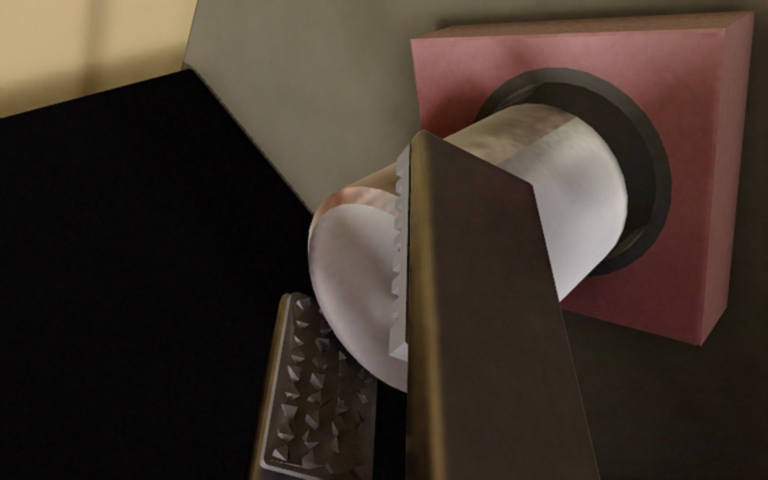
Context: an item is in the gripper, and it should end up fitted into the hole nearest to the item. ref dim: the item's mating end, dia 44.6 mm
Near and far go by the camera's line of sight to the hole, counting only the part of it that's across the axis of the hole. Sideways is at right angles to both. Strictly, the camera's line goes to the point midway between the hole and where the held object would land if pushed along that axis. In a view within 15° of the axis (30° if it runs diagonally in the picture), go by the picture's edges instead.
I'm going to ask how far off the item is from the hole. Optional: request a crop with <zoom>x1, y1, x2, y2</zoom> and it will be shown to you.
<zoom>300, 0, 720, 420</zoom>
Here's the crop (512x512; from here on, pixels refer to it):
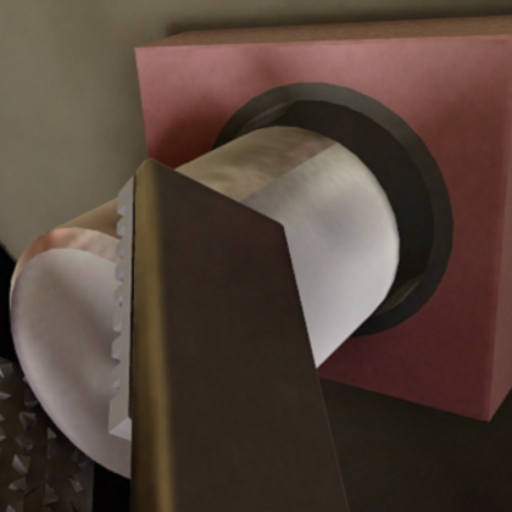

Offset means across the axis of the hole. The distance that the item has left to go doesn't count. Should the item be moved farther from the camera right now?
No

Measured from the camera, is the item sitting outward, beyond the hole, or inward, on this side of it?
Outward

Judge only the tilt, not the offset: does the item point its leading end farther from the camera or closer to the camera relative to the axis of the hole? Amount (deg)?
closer, 0.3 degrees
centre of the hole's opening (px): (315, 216)
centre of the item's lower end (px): (293, 232)
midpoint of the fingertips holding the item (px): (111, 306)
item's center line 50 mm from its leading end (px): (141, 340)
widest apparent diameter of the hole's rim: 235 px
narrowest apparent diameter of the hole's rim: 202 px
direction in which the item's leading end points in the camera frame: [0.66, -0.40, 0.64]
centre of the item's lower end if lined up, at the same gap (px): (313, 218)
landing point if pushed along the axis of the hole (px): (295, 230)
